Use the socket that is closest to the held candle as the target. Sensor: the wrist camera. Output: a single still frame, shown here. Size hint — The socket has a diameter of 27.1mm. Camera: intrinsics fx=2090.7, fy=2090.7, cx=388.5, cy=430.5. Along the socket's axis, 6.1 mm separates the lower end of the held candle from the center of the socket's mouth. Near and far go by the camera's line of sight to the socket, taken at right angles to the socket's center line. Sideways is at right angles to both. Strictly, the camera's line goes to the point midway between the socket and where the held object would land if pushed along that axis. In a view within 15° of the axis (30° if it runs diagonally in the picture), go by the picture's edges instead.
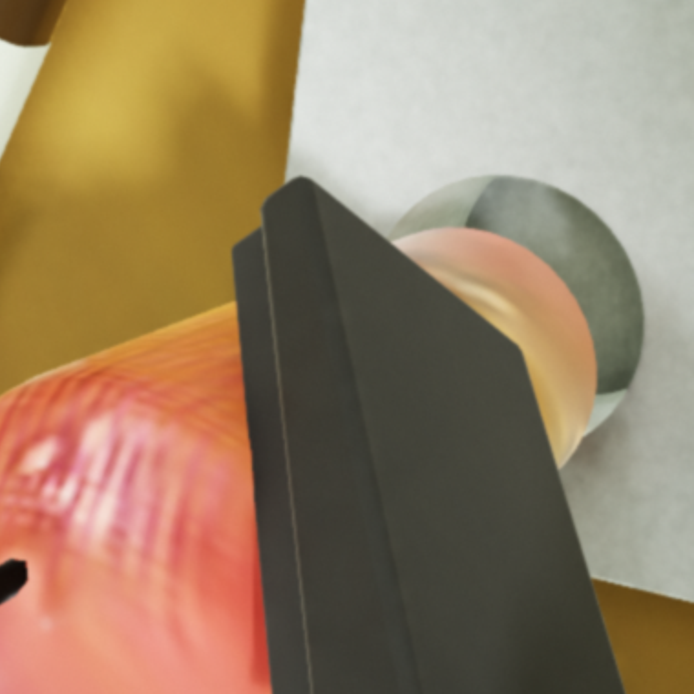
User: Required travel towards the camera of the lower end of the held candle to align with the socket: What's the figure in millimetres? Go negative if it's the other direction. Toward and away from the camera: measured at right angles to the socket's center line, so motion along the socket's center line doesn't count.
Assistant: 4
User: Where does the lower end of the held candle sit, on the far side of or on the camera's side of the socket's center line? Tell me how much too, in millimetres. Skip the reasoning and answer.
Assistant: far side, 4 mm
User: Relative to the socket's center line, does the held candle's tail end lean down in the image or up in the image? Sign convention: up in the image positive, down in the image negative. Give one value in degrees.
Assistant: 1
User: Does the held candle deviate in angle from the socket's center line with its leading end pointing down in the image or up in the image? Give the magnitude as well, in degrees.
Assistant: down, 1°
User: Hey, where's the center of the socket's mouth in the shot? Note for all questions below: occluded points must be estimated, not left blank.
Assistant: (502, 317)
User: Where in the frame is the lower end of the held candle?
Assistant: (462, 366)
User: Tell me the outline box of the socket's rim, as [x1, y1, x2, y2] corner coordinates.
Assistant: [367, 175, 643, 455]
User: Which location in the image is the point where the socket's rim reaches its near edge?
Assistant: (622, 243)
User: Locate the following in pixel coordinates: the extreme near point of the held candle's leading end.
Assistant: (578, 296)
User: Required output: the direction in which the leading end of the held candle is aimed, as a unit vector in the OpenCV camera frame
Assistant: [0.36, -0.21, 0.91]
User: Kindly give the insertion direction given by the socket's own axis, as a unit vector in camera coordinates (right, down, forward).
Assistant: [0.35, -0.23, 0.91]
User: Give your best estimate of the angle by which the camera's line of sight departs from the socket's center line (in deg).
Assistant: 20°
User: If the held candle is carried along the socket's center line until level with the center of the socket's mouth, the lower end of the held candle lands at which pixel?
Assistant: (482, 354)
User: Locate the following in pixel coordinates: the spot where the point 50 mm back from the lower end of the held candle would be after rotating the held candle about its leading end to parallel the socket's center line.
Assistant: (239, 507)
